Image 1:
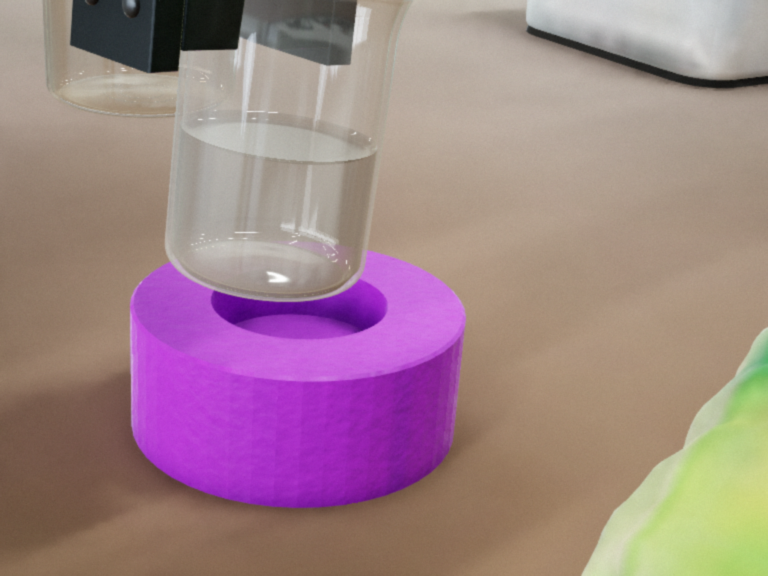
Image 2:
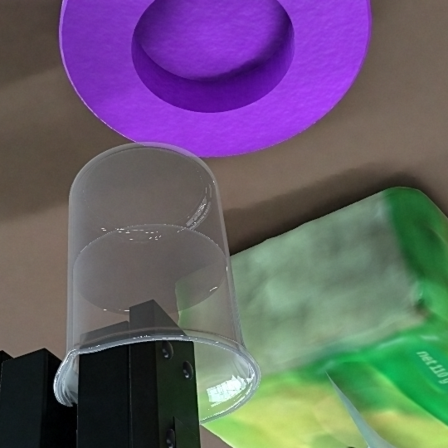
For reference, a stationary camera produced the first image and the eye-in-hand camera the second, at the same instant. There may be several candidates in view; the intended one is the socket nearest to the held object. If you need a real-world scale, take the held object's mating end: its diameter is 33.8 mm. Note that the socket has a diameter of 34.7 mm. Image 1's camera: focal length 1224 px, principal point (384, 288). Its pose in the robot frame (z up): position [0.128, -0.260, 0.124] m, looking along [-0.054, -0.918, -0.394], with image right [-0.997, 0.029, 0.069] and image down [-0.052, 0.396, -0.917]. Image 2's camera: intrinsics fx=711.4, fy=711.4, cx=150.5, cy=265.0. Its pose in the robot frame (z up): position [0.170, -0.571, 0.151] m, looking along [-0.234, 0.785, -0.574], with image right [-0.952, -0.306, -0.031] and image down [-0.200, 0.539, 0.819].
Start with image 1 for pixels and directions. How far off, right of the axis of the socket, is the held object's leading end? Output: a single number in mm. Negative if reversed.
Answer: -6.8
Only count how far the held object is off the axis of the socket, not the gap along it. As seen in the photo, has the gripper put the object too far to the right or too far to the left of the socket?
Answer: It has put it too far to the left.
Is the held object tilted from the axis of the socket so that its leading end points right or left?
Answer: Left
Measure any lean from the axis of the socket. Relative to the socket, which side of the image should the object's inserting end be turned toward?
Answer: Right
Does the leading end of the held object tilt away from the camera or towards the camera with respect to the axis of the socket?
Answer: Towards
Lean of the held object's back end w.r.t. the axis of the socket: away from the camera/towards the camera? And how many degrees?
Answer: Away, 3.1°
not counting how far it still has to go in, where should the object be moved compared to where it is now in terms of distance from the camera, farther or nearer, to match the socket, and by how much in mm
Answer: farther, 27.7 mm
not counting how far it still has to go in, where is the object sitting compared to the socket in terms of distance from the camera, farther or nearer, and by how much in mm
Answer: nearer, 27.7 mm
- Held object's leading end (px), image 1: (263, 271)
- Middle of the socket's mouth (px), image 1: (300, 300)
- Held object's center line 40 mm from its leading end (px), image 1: (291, 35)
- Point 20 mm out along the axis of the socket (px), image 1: (304, 204)
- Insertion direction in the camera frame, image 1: [-0.07, 0.92, 0.39]
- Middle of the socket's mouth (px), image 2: (212, 51)
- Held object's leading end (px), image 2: (143, 189)
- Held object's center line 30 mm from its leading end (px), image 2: (151, 298)
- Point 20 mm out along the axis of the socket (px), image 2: (214, 117)
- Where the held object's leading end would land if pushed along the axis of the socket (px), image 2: (146, 134)
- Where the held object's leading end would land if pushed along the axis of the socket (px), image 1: (260, 363)
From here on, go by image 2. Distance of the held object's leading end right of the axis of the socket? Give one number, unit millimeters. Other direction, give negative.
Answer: -14.7
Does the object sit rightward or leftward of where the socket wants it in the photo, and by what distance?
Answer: Leftward, 14.7 mm
